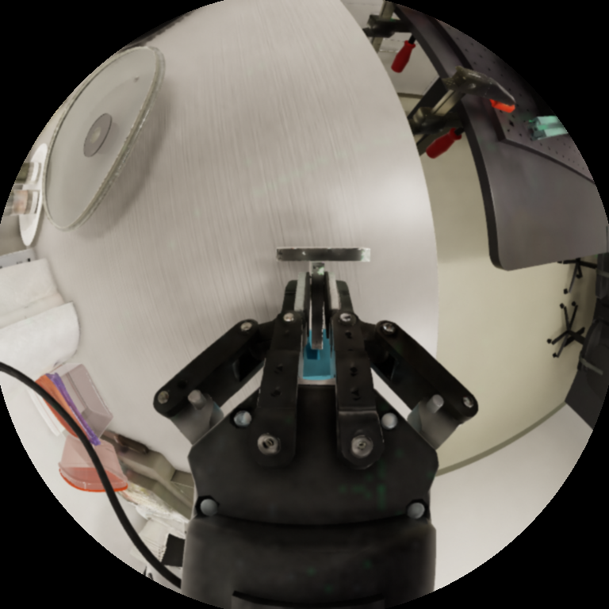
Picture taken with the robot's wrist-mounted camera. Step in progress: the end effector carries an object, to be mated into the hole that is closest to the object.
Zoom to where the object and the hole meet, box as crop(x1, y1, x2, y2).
crop(250, 280, 380, 410)
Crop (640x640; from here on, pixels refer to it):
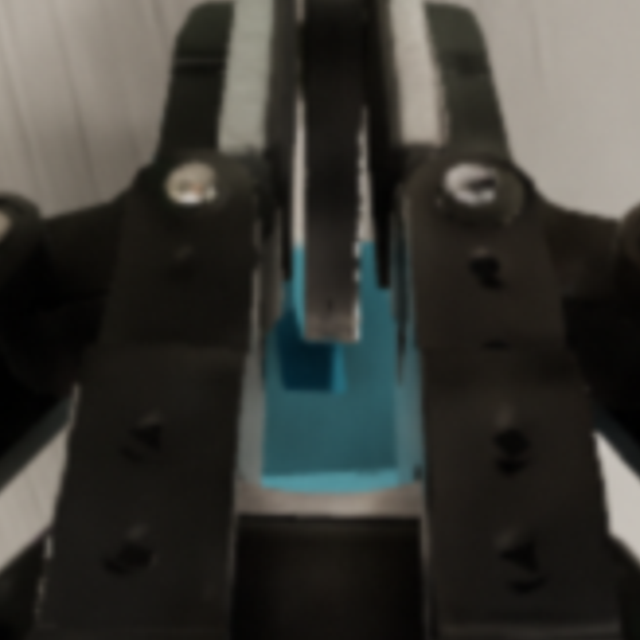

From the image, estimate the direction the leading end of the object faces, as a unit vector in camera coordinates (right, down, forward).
[0.01, 0.95, 0.31]

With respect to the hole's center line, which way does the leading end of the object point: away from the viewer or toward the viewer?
Toward

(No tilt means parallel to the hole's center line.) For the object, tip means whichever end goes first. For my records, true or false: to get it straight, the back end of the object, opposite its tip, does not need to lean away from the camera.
True

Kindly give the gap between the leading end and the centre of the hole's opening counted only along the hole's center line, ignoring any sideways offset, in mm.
7.5 mm

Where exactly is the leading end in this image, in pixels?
[325, 321]

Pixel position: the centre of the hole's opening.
[308, 350]

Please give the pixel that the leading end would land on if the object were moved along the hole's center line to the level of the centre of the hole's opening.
[324, 351]

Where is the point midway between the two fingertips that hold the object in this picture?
[332, 17]
